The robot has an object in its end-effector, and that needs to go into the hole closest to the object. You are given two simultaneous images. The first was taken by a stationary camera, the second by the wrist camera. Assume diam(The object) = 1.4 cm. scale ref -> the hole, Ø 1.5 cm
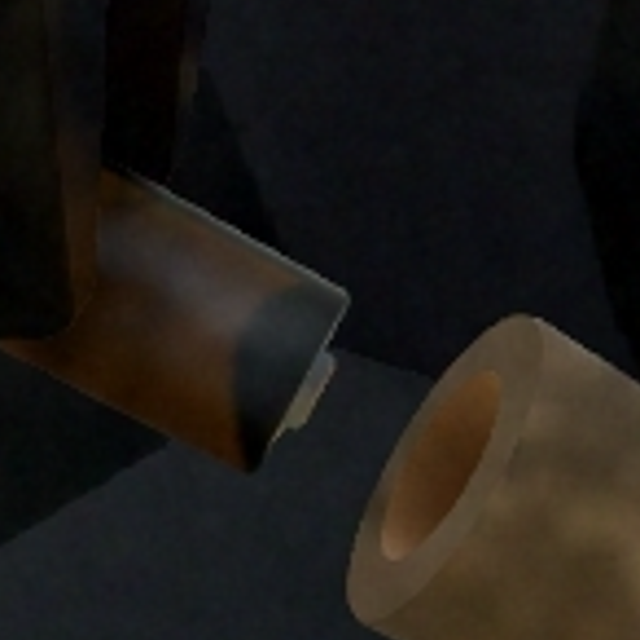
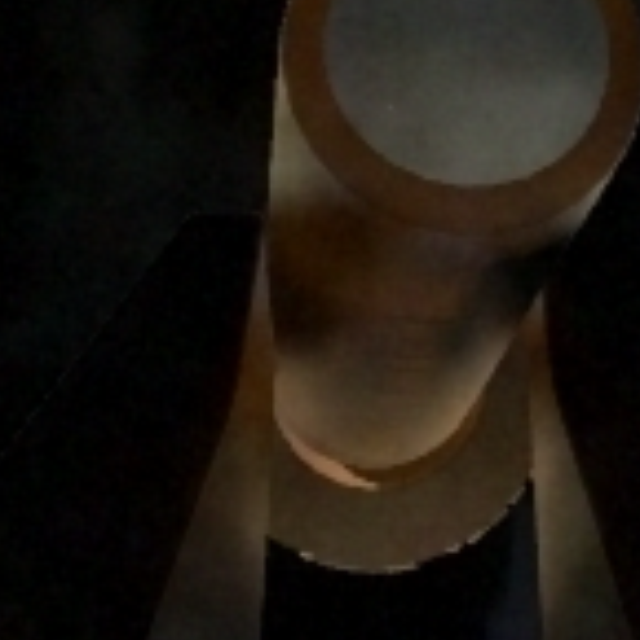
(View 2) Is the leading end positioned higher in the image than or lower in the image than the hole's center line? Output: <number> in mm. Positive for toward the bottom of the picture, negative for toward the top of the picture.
0
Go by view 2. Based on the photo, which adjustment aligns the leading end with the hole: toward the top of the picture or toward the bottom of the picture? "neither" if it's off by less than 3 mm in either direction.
neither
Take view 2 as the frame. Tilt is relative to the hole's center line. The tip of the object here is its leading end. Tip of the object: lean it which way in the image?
Right
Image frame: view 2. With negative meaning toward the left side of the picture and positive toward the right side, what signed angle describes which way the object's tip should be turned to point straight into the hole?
+8°
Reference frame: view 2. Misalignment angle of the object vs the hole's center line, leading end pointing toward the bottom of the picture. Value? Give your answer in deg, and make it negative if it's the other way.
8
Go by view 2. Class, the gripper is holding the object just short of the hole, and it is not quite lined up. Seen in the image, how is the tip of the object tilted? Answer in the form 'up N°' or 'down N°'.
down 8°
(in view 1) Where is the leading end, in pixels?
(319, 395)
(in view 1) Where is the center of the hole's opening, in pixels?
(439, 463)
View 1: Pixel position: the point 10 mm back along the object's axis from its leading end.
(183, 322)
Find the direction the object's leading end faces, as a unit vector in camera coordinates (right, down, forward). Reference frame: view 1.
[0.86, 0.47, 0.20]
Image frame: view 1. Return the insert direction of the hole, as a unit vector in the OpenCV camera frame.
[0.79, 0.47, 0.39]
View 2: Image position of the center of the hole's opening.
(377, 365)
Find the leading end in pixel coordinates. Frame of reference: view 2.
(370, 350)
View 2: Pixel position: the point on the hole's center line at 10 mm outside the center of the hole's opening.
(367, 354)
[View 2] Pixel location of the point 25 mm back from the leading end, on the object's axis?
(406, 236)
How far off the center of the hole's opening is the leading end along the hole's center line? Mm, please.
10 mm
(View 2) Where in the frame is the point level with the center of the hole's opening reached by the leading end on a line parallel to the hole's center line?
(379, 361)
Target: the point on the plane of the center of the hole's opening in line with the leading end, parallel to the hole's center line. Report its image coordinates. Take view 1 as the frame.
(437, 463)
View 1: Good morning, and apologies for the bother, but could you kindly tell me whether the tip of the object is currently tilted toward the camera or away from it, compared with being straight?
Toward
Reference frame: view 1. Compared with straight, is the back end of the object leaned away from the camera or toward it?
Away from the camera
